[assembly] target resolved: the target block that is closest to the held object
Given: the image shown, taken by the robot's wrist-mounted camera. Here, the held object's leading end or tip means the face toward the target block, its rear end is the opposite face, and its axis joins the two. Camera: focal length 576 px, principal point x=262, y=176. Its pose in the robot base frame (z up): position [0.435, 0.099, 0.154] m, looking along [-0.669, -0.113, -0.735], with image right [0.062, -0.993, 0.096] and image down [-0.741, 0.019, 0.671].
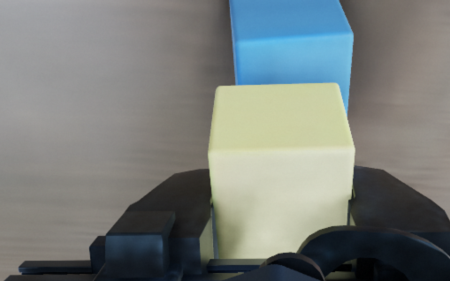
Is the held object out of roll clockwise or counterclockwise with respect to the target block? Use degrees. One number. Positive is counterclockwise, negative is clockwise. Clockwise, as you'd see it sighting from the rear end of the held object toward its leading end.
-1
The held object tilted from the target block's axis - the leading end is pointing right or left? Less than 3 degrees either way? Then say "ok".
Right
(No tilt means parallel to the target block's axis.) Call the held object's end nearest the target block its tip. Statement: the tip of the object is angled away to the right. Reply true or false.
true
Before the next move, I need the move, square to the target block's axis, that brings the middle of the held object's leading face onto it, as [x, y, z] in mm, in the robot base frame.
[6.2, -5.7, 0.0]
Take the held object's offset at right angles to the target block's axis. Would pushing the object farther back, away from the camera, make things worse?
Yes
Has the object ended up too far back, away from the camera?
Yes
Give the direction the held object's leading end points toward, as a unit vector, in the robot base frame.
[-0.11, -0.09, -0.99]
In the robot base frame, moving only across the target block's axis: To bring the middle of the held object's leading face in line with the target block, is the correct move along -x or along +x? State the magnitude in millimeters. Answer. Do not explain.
+x, 6.2 mm
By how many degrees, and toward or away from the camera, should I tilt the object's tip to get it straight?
7 degrees, toward the camera.
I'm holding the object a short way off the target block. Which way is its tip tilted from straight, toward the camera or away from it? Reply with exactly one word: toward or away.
away
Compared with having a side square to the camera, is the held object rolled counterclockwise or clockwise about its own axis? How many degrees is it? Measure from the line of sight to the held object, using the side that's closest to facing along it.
Clockwise, 2 degrees
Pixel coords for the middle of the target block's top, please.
x=294, y=136
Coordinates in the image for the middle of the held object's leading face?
x=278, y=186
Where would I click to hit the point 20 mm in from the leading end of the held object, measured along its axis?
x=281, y=236
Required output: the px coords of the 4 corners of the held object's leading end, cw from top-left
x=215, y=84, x=338, y=80, x=328, y=268, x=231, y=270
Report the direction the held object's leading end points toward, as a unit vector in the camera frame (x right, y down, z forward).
[-0.01, -0.59, 0.81]
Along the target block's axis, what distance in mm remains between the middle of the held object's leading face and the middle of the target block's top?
14.0 mm
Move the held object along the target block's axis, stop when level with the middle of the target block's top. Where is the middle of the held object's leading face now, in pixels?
x=272, y=153
